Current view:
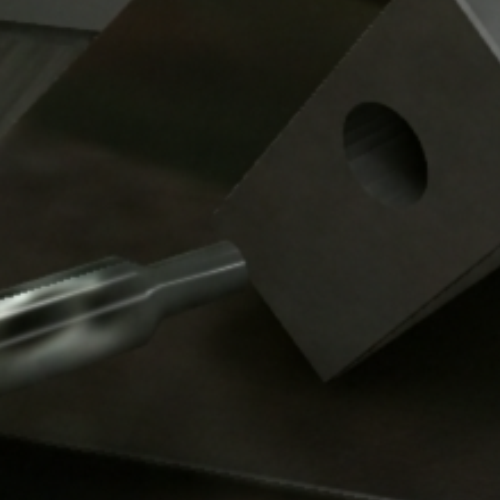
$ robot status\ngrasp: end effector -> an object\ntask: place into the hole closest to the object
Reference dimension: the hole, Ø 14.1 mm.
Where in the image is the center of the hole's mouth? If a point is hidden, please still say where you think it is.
(384, 155)

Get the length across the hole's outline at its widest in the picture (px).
116

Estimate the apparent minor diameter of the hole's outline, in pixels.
74

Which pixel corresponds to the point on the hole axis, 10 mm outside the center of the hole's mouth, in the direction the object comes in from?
(328, 186)

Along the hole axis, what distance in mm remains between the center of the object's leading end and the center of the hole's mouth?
28.4 mm

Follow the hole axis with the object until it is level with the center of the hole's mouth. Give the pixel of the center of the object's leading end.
(401, 170)

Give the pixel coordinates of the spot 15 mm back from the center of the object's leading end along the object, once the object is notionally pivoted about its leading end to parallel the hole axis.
(127, 327)

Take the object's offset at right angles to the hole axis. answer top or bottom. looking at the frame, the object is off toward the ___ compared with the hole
bottom

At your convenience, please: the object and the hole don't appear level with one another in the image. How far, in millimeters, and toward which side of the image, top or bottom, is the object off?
Toward the bottom, 2.6 mm

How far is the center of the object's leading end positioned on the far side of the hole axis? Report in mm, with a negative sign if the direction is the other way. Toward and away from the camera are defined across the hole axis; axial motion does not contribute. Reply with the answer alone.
-1.4

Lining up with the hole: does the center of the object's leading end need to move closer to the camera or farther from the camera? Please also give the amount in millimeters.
1.4 mm farther

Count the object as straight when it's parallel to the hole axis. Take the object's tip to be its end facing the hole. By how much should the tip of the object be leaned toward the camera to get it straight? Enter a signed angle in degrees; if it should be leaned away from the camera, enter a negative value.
-6°

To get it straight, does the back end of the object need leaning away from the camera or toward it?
Toward the camera

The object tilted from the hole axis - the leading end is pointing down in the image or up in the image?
down

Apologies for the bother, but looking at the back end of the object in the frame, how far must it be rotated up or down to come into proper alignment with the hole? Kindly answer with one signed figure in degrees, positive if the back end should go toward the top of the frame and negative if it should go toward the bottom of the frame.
-10°
